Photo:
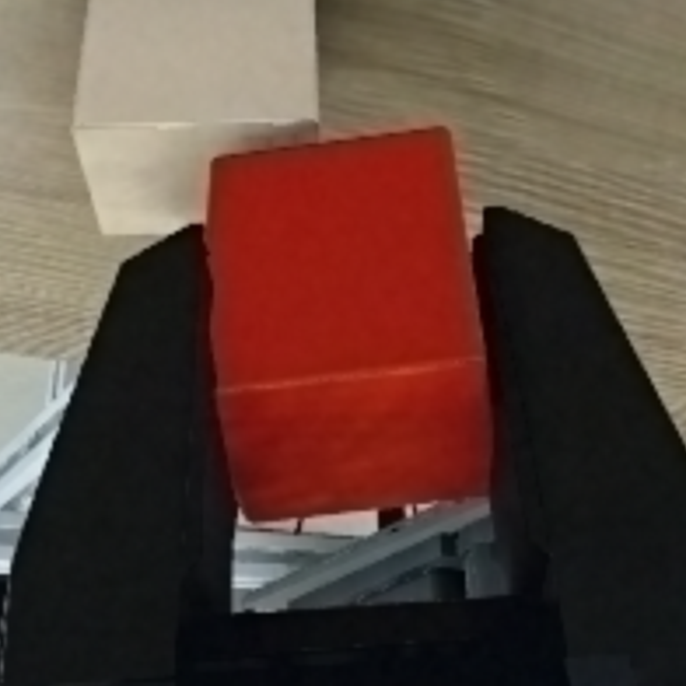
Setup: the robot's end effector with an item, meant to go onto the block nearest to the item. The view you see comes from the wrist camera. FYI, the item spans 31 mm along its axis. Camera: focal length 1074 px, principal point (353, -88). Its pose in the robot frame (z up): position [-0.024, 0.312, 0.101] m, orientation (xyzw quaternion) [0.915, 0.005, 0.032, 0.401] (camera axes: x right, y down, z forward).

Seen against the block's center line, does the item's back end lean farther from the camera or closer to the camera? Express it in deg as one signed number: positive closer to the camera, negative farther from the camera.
11
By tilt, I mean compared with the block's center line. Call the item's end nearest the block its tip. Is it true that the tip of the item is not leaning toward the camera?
Yes
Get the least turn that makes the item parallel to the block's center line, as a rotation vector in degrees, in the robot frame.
[11, 1, 0]
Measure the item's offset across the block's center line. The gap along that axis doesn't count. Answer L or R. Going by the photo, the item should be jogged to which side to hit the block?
L
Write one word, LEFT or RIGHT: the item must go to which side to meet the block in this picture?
LEFT
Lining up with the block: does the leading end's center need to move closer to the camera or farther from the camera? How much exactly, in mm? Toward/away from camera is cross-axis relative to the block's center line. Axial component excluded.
Farther, 1.4 mm
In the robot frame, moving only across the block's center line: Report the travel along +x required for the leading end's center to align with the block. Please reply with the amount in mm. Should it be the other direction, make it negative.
-18.3
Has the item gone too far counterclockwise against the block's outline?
Yes
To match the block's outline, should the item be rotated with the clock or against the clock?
with
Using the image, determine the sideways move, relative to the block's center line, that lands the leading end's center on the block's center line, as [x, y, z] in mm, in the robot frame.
[-18.3, -1.0, 0.0]
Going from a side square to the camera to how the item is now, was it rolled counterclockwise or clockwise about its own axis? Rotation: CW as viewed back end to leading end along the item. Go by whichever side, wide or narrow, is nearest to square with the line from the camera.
Counterclockwise
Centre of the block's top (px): (203, 183)
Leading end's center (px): (345, 212)
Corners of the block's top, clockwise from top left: (68, 129), (321, 122), (319, 229), (100, 237)
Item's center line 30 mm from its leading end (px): (356, 445)
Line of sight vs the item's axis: 52 degrees
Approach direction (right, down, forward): [-0.05, -0.73, 0.68]
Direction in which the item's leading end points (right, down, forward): [-0.04, -0.60, 0.80]
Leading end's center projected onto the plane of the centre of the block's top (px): (343, 175)
